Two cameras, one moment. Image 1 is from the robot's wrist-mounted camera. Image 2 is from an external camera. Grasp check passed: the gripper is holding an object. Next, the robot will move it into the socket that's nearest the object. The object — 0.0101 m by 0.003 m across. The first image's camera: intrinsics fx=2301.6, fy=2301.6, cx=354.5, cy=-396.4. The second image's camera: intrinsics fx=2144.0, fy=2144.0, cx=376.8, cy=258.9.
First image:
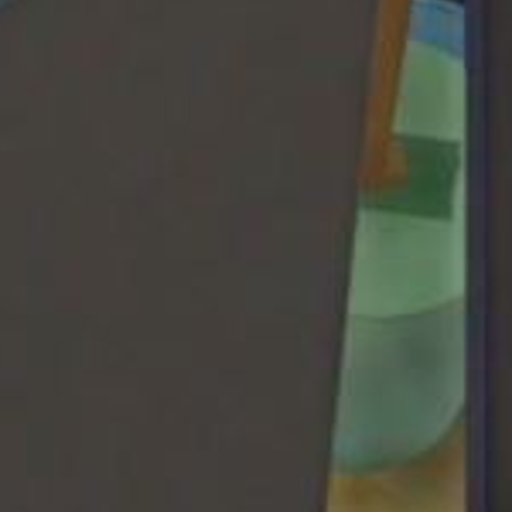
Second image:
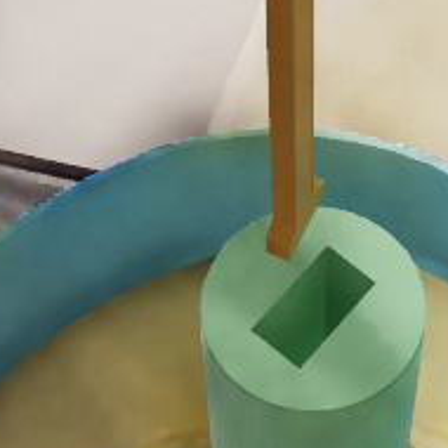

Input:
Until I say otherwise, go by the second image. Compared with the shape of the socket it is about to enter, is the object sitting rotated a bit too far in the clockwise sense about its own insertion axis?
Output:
No

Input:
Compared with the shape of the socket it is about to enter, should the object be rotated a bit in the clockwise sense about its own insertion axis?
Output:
Yes

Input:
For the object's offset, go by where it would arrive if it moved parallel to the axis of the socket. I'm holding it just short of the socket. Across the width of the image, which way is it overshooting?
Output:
To the left.

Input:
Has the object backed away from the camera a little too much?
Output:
Yes

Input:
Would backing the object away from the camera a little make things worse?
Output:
Yes
